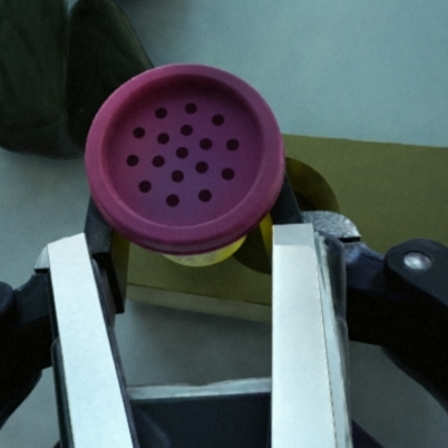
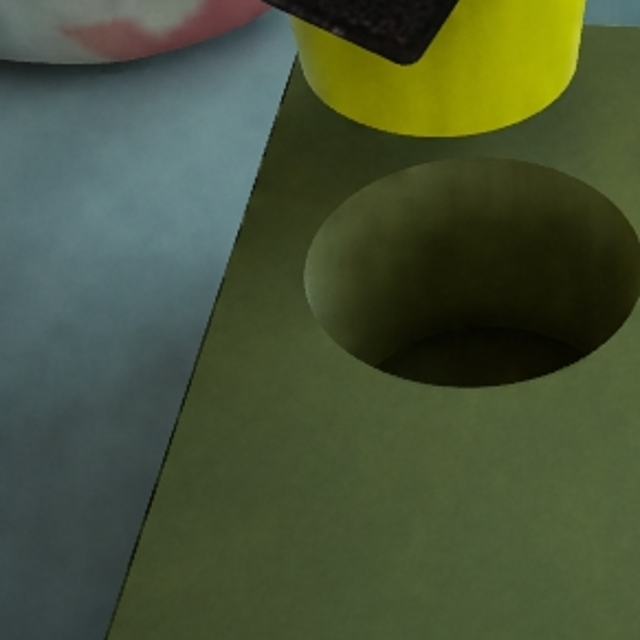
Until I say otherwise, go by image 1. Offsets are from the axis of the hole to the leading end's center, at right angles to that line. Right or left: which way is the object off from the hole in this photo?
It's off to the left.
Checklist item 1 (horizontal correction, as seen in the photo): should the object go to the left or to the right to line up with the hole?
Right
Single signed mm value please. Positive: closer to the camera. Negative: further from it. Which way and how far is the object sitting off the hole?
3.2
